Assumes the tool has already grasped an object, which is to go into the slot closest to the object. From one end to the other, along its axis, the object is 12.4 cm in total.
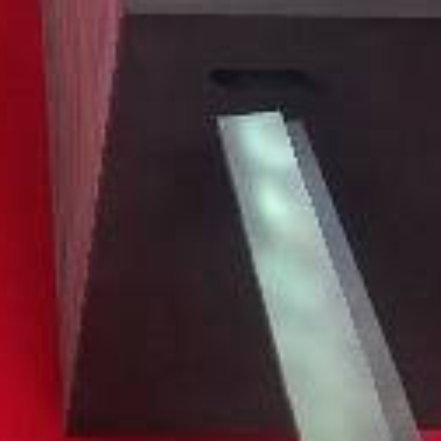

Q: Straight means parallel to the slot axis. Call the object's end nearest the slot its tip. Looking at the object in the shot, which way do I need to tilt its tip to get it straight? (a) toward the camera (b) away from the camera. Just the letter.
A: b
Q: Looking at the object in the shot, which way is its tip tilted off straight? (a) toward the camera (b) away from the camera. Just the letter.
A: a
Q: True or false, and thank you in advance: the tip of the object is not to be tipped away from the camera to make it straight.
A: False
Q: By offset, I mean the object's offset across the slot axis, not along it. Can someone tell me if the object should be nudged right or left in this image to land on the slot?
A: It should be nudged right.
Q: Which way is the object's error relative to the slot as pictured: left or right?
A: Left
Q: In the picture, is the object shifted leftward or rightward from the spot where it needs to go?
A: It's shifted leftward.
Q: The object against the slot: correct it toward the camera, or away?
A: away
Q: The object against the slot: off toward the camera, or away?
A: toward the camera
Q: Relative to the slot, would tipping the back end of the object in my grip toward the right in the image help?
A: No
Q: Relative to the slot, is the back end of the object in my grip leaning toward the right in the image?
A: Yes
